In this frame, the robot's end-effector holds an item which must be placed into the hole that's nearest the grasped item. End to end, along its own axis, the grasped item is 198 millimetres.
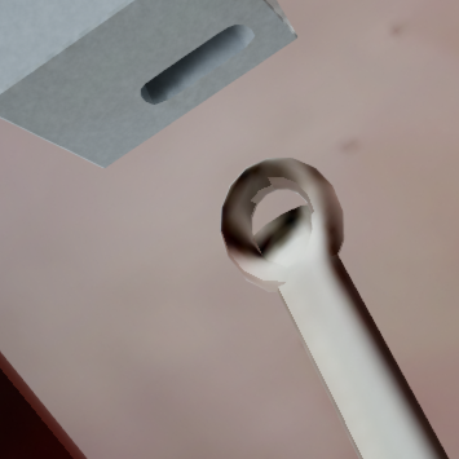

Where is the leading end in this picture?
[249, 166]
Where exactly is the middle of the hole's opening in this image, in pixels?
[197, 64]
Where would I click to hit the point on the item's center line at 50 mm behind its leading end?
[358, 376]
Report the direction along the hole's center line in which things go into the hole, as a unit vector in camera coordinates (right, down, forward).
[-0.45, -0.78, 0.43]
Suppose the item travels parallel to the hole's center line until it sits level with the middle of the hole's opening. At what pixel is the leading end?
[201, 70]
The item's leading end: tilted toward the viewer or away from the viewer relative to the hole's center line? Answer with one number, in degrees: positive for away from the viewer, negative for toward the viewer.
0
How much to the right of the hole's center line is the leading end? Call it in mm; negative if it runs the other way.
0.4
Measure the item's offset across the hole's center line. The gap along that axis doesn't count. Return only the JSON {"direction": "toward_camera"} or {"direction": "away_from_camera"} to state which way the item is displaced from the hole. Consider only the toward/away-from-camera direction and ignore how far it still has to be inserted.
{"direction": "away_from_camera"}
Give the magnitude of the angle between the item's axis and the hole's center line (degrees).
1 deg
